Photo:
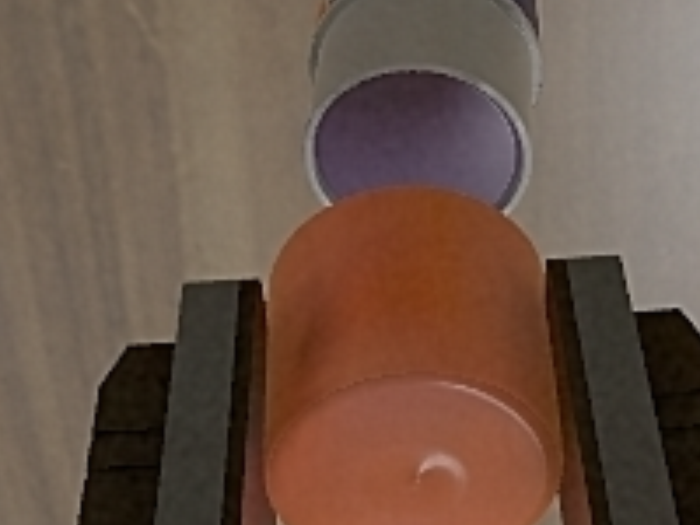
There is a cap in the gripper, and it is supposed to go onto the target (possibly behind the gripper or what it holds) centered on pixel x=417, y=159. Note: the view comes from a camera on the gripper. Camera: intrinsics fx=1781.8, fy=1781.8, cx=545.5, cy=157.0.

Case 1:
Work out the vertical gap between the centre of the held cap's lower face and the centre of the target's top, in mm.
22 mm

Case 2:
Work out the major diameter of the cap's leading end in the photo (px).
277 px

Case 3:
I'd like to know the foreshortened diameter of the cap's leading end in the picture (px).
209 px

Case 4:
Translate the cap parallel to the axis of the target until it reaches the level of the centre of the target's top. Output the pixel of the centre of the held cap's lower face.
(420, 162)

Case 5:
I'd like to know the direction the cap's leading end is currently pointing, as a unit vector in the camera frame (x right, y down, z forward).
[-0.09, -0.59, 0.80]

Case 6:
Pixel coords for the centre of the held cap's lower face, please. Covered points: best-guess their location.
(407, 294)

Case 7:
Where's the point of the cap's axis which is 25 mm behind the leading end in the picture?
(415, 482)

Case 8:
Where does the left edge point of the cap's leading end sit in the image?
(267, 290)

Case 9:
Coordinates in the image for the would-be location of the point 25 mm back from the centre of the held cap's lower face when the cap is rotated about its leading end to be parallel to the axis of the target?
(389, 482)

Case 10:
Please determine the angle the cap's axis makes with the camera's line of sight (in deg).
41 deg
